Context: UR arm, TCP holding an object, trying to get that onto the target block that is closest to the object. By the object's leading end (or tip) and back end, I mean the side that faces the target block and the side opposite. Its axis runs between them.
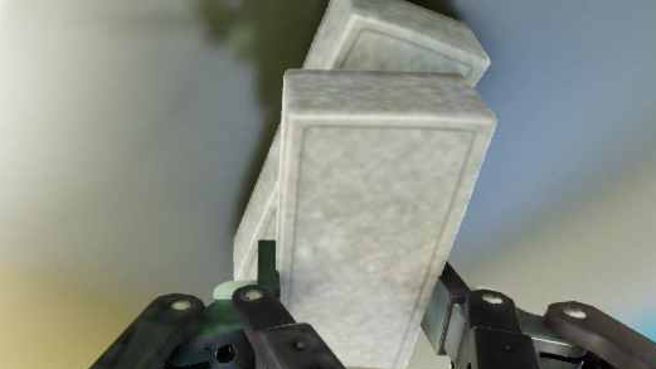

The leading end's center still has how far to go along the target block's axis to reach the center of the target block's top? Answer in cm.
2.25 cm

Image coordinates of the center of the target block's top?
(336, 195)

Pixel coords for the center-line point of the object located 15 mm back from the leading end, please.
(347, 273)

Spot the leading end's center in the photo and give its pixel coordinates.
(342, 245)

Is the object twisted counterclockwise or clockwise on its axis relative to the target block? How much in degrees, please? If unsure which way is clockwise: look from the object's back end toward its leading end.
17 degrees counterclockwise

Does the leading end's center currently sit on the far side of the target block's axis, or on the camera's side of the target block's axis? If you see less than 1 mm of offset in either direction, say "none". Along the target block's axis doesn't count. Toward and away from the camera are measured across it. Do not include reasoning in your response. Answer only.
far side

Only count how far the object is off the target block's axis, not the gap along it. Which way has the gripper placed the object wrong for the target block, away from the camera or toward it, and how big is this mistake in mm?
Away from the camera, 4.2 mm.

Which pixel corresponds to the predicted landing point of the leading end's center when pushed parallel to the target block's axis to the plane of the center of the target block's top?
(334, 204)

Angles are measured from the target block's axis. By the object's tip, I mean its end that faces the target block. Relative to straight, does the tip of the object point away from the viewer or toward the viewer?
away

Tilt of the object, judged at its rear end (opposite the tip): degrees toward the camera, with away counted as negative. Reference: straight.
6°

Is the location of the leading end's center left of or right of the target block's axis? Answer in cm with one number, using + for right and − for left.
-0.12

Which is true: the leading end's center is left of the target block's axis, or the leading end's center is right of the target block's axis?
left

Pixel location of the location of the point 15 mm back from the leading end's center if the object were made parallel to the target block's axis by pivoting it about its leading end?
(347, 276)

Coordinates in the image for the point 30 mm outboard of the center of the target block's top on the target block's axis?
(346, 252)

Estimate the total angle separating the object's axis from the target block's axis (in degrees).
6
